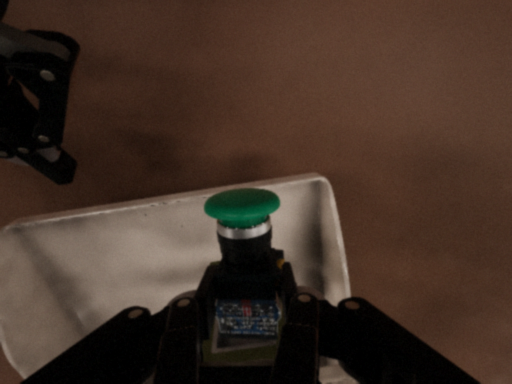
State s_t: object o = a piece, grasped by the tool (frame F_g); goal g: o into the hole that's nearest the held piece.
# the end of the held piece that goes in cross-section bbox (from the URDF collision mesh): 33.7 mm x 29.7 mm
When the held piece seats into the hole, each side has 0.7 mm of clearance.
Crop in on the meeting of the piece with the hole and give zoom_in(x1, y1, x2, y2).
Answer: zoom_in(120, 114, 390, 384)
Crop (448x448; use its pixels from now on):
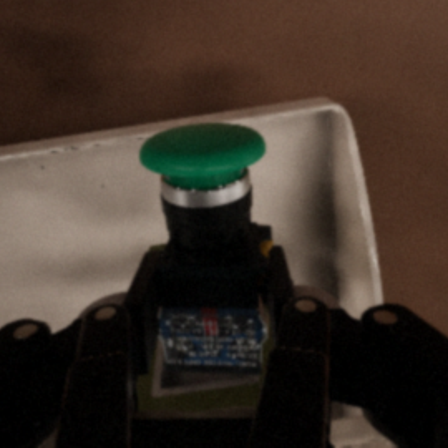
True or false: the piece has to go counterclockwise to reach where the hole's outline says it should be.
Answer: True.
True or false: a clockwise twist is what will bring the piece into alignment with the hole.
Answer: False
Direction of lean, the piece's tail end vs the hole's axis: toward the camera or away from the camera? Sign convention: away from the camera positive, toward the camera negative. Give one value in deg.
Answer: +8
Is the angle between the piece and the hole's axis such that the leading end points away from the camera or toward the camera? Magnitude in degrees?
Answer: toward, 8°
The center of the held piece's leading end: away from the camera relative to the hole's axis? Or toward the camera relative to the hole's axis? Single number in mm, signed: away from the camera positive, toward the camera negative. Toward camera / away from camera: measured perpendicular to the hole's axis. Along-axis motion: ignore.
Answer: -15.0
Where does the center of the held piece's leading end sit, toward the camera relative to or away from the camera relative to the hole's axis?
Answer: toward
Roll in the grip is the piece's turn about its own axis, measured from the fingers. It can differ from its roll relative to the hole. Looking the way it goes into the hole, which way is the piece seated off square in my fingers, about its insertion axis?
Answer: Clockwise
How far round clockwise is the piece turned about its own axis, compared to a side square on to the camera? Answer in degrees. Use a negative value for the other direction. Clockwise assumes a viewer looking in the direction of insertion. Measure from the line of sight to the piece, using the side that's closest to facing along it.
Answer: +11
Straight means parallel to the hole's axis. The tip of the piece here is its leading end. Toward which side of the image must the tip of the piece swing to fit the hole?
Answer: Right
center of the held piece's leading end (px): [218, 341]
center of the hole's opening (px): [205, 347]
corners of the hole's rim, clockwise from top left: [166, 322], [244, 310], [251, 376], [159, 389]
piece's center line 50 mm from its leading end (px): [208, 216]
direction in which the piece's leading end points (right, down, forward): [0.07, 0.96, 0.27]
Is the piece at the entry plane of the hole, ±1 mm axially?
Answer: no
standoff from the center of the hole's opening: 19.0 mm
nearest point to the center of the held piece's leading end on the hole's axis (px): [197, 314]
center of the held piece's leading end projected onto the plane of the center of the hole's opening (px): [227, 375]
